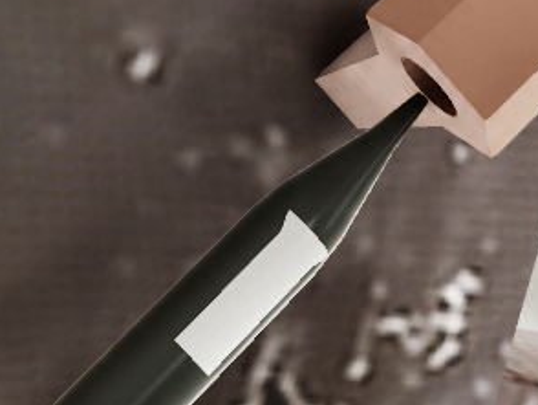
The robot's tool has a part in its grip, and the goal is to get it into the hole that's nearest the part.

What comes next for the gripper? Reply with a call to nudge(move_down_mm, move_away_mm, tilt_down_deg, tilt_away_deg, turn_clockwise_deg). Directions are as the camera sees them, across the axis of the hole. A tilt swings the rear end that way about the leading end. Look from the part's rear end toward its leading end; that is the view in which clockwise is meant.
nudge(-0.4, -1.9, -2, 5, 0)
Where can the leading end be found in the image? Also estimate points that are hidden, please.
(422,97)
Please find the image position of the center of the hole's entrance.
(428,86)
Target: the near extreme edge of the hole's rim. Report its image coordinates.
(435,80)
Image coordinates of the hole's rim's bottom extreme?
(456,116)
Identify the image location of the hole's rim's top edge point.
(400,57)
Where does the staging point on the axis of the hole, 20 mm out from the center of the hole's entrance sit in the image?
(279,227)
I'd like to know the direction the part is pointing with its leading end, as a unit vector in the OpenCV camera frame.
[0.67, -0.64, 0.37]
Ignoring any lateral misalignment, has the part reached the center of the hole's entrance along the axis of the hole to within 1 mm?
yes
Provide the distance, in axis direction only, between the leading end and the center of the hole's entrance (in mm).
0.8 mm
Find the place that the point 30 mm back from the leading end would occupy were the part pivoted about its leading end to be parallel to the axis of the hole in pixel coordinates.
(196,312)
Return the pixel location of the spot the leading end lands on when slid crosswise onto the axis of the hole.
(423,92)
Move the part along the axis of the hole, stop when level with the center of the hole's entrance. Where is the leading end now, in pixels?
(428,92)
